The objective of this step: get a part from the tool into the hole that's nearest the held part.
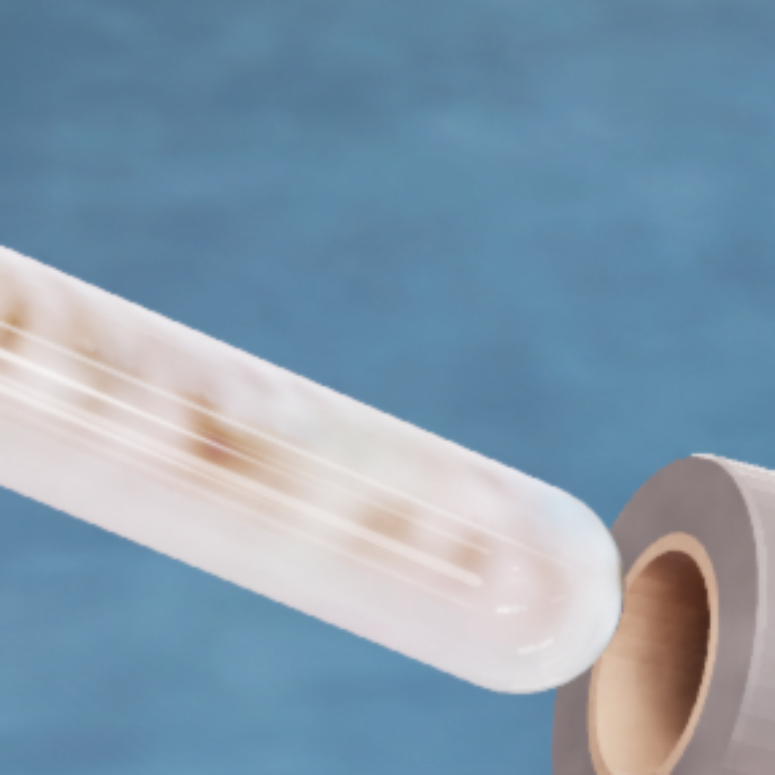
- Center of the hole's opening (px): (652, 666)
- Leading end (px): (607, 625)
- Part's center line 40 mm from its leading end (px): (126, 419)
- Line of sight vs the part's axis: 65°
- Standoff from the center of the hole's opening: 4.5 mm
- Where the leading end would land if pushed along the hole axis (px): (662, 638)
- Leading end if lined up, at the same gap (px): (597, 652)
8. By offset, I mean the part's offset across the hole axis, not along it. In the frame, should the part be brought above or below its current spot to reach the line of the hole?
Below
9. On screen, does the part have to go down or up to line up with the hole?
Down
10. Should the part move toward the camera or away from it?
away
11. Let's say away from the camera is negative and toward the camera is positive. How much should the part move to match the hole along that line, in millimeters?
-0.7 mm
